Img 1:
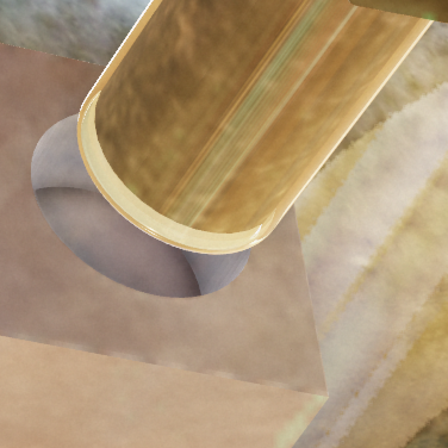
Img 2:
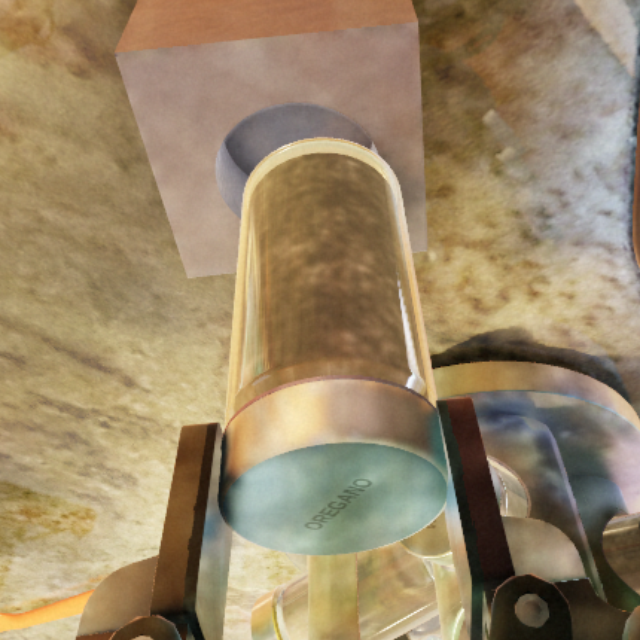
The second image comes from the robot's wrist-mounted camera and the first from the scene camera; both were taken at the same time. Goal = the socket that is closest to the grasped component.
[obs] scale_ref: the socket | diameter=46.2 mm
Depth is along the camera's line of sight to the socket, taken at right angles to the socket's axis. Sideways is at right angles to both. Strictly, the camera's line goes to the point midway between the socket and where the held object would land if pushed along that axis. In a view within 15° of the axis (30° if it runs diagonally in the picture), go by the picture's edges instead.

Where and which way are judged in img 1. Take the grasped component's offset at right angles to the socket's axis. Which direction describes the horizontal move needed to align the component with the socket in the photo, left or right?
Left

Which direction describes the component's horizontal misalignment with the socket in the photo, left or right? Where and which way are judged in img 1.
Right

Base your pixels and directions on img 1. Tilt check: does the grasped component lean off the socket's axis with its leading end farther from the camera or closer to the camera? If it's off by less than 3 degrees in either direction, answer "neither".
neither

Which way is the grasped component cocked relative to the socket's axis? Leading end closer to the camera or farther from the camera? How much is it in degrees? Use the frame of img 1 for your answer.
Closer, 1 degree

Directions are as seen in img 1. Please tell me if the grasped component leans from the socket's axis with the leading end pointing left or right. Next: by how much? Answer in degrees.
Left, 3 degrees

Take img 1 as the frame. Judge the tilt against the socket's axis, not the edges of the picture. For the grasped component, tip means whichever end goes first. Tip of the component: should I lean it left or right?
Right.

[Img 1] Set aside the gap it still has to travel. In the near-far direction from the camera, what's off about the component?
It's too far from the camera.

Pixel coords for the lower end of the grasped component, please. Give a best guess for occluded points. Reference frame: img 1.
[174, 171]

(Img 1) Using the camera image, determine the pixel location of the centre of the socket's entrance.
[142, 202]

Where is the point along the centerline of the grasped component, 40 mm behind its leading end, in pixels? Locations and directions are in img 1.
[272, 34]

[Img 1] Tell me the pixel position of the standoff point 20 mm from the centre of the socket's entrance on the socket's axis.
[185, 134]

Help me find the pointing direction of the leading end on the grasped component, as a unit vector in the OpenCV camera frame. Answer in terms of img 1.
[-0.43, 0.61, 0.67]

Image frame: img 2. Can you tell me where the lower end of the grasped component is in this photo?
[322, 197]

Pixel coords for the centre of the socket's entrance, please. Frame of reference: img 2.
[299, 175]

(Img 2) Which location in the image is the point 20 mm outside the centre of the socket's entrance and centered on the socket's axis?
[299, 218]

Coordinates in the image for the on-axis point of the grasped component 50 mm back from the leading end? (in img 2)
[329, 334]

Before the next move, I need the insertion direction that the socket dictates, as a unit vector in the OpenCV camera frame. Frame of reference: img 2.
[-0.10, -0.62, 0.78]

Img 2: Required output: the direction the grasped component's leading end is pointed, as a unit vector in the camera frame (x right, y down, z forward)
[-0.10, -0.66, 0.75]

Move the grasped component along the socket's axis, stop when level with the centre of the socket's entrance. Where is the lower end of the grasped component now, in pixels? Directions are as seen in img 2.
[322, 188]

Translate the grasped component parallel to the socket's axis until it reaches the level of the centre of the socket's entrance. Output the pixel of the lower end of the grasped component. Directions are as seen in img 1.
[165, 184]
